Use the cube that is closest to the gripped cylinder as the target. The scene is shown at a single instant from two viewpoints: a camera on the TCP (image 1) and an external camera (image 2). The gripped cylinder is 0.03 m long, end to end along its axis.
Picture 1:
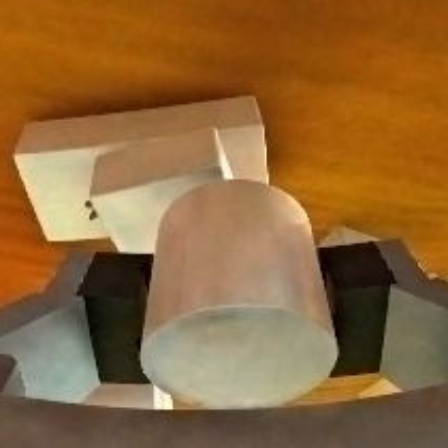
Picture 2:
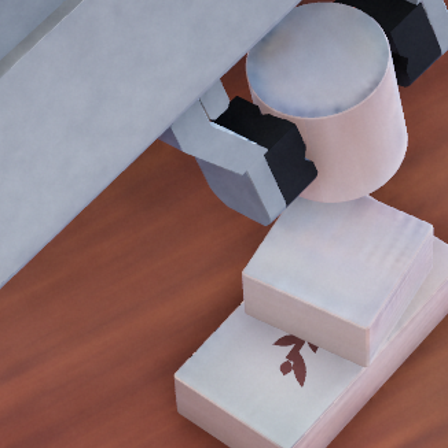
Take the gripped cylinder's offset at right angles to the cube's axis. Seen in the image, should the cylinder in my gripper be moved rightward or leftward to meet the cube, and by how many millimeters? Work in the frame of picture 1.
Leftward, 11.9 mm
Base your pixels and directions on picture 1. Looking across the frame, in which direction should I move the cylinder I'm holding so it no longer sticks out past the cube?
To the left.
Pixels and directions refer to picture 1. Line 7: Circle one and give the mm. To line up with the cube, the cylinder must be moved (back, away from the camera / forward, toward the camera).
Back, away from the camera, 10.4 mm
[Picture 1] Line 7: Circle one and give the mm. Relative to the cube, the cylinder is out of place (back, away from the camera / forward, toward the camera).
Forward, toward the camera, 10.4 mm
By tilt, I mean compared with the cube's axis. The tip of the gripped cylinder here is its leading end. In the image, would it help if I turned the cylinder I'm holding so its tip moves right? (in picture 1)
No
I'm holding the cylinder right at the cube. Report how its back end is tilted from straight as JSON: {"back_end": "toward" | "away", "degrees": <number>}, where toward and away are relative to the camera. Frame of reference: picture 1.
{"back_end": "toward", "degrees": 5}
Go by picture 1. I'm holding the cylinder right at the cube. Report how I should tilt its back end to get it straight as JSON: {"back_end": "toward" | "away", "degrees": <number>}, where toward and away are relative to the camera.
{"back_end": "away", "degrees": 5}
